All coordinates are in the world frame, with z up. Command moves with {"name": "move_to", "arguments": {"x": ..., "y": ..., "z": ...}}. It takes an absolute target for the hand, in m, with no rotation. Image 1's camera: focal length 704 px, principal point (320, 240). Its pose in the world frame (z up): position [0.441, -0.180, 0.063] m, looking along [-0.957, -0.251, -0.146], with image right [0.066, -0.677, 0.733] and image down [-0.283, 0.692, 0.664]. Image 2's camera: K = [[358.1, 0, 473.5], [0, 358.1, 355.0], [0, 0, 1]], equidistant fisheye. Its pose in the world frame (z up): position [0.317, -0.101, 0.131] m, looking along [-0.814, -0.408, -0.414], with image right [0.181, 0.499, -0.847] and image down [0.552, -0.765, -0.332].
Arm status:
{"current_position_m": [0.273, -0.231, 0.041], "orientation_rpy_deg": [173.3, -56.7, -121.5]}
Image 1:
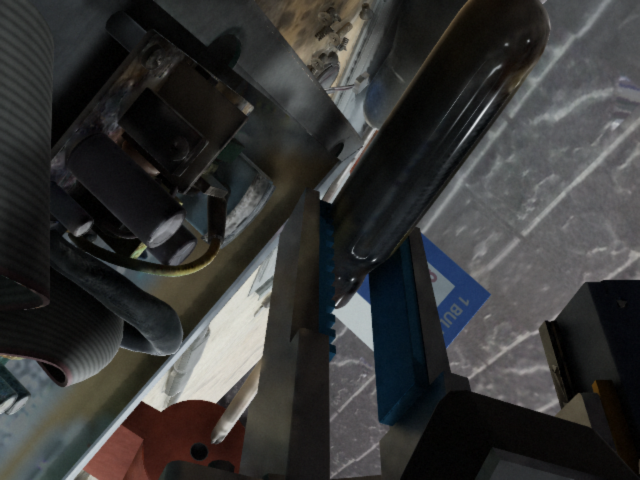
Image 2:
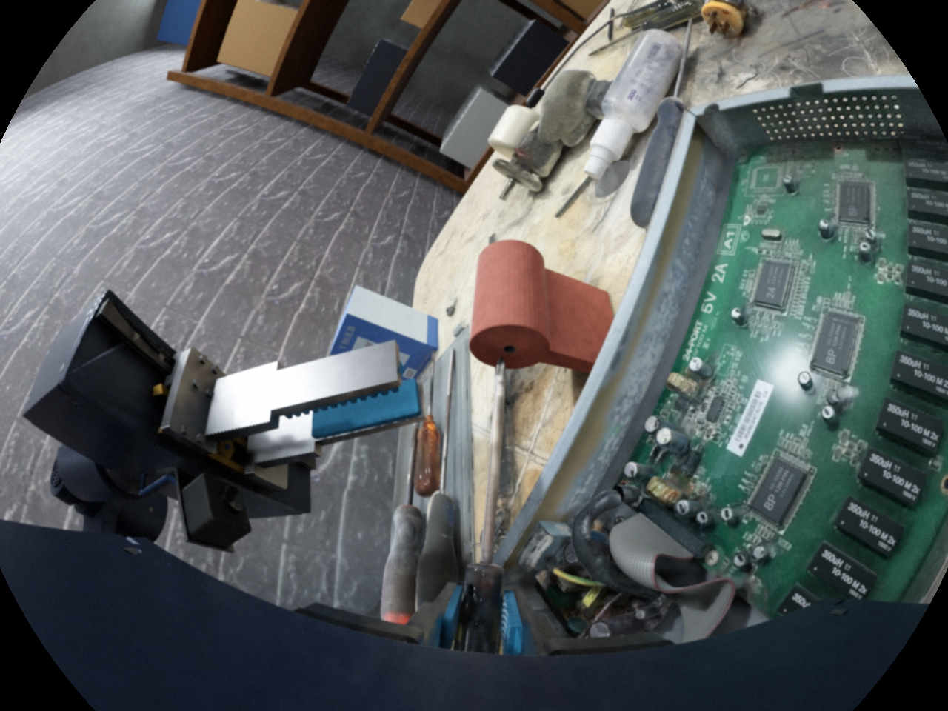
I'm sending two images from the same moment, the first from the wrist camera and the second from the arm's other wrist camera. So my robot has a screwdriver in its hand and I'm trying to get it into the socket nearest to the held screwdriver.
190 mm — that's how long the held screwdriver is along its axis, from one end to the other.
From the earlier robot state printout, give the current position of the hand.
[0.273, -0.231, 0.041]

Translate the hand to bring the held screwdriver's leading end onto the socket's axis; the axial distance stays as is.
{"name": "move_to", "arguments": {"x": 0.275, "y": -0.227, "z": 0.040}}

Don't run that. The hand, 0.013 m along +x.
{"name": "move_to", "arguments": {"x": 0.286, "y": -0.231, "z": 0.041}}
